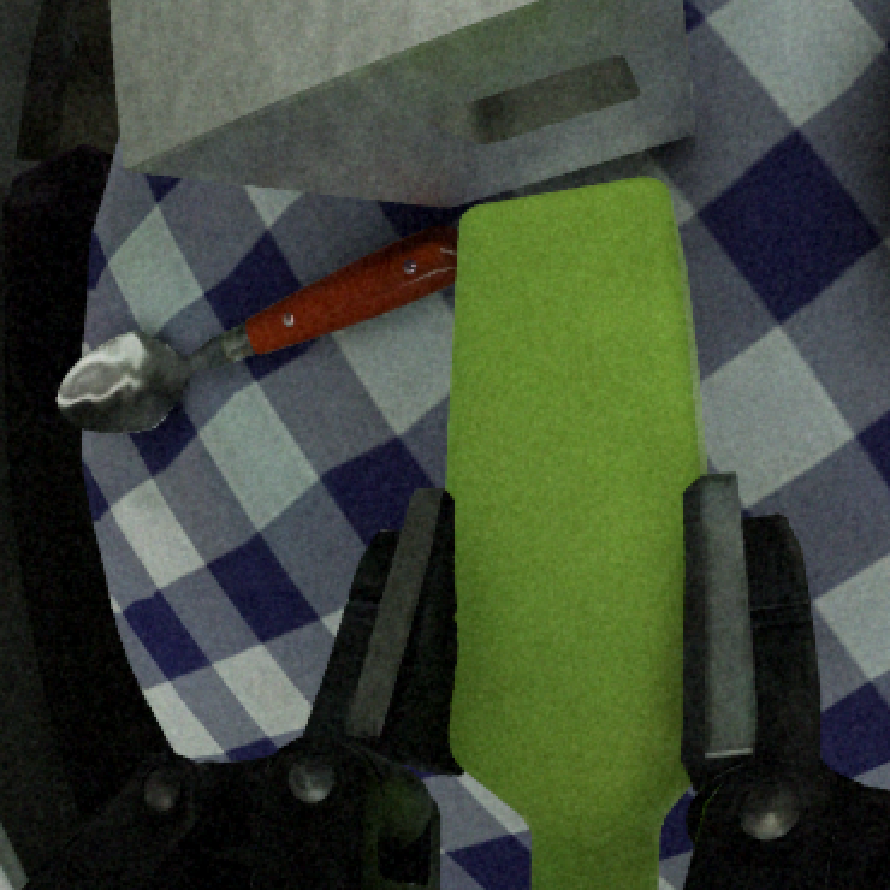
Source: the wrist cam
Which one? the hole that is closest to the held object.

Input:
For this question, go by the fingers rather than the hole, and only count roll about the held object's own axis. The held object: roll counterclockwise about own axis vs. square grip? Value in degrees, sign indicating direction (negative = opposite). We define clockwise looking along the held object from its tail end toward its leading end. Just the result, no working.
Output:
1
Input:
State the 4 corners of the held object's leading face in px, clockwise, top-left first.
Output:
(456, 202), (662, 166), (685, 263), (519, 287)
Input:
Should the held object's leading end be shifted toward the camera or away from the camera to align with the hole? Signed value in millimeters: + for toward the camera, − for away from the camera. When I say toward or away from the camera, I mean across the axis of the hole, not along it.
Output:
-2.6
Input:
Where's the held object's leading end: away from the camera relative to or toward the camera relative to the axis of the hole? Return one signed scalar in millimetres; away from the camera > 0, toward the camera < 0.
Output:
-2.6
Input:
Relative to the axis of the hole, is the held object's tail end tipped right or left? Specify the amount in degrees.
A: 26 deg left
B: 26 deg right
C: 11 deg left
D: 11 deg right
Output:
C
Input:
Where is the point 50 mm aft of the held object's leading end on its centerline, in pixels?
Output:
(590, 536)
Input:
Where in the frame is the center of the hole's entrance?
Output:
(542, 106)
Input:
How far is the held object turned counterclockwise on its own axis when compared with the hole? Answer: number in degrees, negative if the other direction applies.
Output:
-1
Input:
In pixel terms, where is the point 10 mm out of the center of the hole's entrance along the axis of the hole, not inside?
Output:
(557, 159)
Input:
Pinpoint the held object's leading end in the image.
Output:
(581, 235)
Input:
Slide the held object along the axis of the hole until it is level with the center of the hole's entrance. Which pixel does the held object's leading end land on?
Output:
(544, 102)
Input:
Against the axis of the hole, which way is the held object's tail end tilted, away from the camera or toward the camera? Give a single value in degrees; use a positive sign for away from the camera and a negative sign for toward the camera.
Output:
-28
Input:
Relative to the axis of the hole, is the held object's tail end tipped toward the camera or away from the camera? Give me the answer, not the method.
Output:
toward
